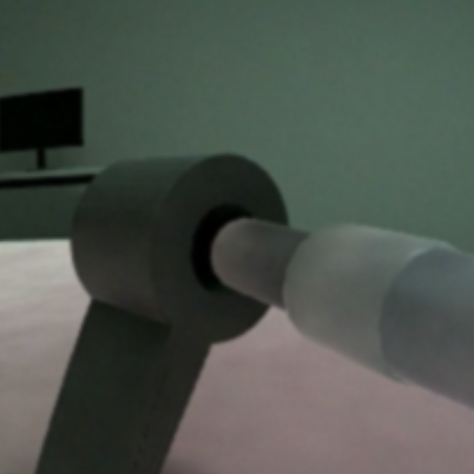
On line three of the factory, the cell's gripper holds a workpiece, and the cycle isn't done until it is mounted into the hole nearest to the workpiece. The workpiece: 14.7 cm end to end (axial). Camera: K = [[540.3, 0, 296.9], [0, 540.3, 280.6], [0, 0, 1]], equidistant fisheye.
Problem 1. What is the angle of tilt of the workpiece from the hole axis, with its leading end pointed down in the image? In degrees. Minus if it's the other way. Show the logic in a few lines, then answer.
Leading end at (238, 252)
30 mm back along its center line: (387, 301)
If it were straight, that would be at (419, 281)
The difference has a component of 24.7 px down in the image
At about 8.92 px/mm, that's 24.7 / 8.92 = 2.8 mm
Its tail end leans asin(2.8 / 30) = 5° that way, so its leading end points up in the image
Answer: -5
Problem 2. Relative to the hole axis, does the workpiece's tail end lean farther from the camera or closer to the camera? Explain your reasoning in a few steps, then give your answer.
Leading end at (238, 252)
30 mm back along its center line: (387, 301)
If it were straight, that would be at (419, 281)
The difference has a component of 22.9 px closer to the camera
At about 4.05 px/mm, that's 22.9 / 4.05 = 5.7 mm
Its tail end leans asin(5.7 / 30) = 11° that way, so its leading end points farther from the camera
Answer: Closer
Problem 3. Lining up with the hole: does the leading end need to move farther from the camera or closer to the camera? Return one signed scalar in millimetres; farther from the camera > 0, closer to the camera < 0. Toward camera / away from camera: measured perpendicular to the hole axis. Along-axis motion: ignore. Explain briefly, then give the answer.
Leading end at (238, 252), hole at (228, 249)
Gap along the axis ≈ 3.3 mm
Pushed straight in, it lands at (223, 249)
Its miss has a component of 4.8 px closer to the camera
Scale that way ≈ 4.69 px/mm
Offset = 4.8 / 4.69 = 1.0 mm
Answer: 1.0
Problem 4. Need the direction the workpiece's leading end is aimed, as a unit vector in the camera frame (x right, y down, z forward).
[-0.62, -0.22, 0.75]
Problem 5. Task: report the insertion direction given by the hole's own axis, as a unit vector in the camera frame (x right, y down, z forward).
[-0.77, -0.15, 0.62]
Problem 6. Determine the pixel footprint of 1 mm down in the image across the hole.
6.4
